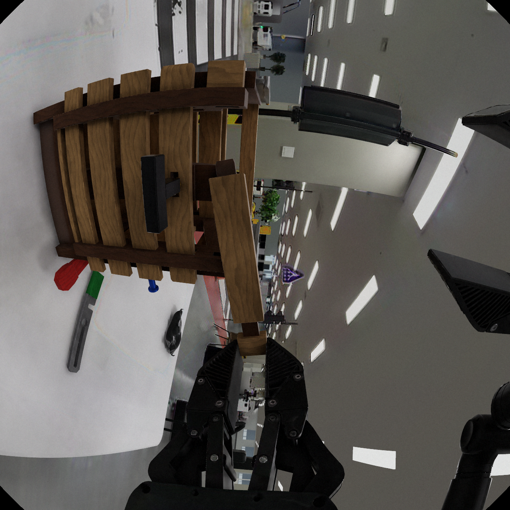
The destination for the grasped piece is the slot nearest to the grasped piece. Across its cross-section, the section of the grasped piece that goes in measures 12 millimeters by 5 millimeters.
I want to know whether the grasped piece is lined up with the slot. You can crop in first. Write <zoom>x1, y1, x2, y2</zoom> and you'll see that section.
<zoom>170, 60, 340, 230</zoom>
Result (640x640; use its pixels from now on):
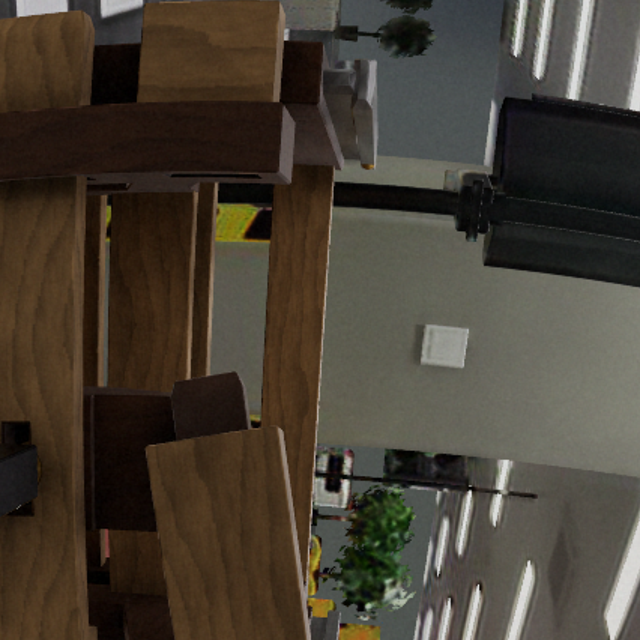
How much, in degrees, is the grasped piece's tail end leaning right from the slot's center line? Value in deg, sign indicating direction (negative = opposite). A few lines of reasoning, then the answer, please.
Leading end at [206, 377]
30 mm back along its center line: [231, 552]
If it were straight, that would be at [202, 546]
The difference has a component of 28.5 px right
At about 5.82 px/mm, that's 28.5 / 5.82 = 4.9 mm
Its tail end leans asin(4.9 / 30) = 9° that way, so its leading end points left
=> +9
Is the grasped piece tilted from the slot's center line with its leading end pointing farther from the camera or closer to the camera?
farther
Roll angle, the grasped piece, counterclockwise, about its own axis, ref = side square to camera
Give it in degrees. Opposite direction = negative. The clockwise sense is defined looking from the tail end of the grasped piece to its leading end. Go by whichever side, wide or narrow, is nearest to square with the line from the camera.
+9
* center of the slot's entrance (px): [212, 175]
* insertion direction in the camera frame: [0.07, -0.87, -0.50]
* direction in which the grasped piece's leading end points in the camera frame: [-0.13, -0.95, -0.27]
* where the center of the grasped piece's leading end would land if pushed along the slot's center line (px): [216, 173]
